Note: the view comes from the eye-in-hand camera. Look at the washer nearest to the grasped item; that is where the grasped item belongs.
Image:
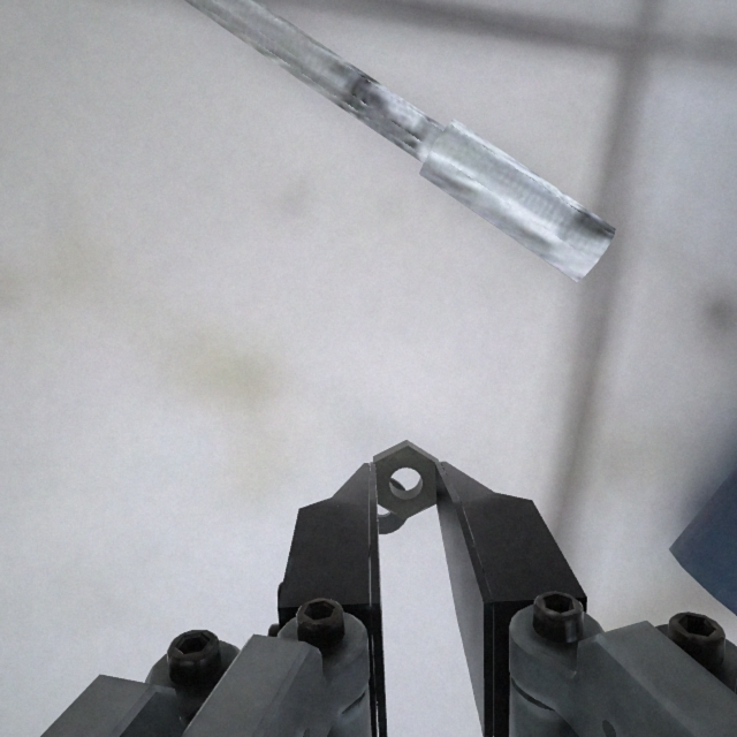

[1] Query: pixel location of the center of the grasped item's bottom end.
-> (404, 474)
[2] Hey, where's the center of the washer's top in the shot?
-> (381, 506)
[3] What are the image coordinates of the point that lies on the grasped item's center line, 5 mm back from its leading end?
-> (405, 482)
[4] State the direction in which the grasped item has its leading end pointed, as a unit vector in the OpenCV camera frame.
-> [0.00, -0.15, 0.99]
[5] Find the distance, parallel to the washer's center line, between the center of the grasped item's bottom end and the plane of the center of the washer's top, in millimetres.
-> Unclear from nearly end-on: about 0 to 16 mm. A look from the side would settle it.
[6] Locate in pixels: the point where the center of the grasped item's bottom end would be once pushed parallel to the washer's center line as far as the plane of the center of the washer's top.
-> (403, 470)
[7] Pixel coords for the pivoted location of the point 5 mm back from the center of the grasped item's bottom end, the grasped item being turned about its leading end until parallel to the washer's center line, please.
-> (405, 478)
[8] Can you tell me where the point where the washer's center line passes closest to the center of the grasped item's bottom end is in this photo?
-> (381, 511)
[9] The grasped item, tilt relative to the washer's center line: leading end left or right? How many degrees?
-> left, 1 deg
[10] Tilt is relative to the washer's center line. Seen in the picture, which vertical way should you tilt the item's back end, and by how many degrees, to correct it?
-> Up, 10°
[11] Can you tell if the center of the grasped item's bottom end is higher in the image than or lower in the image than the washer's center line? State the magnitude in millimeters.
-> higher, 8.0 mm
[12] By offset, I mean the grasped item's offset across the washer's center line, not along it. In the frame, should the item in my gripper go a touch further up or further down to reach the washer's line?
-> down
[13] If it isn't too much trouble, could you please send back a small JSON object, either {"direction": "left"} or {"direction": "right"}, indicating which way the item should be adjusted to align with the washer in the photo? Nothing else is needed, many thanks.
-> {"direction": "left"}
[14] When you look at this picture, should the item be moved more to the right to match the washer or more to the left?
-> left
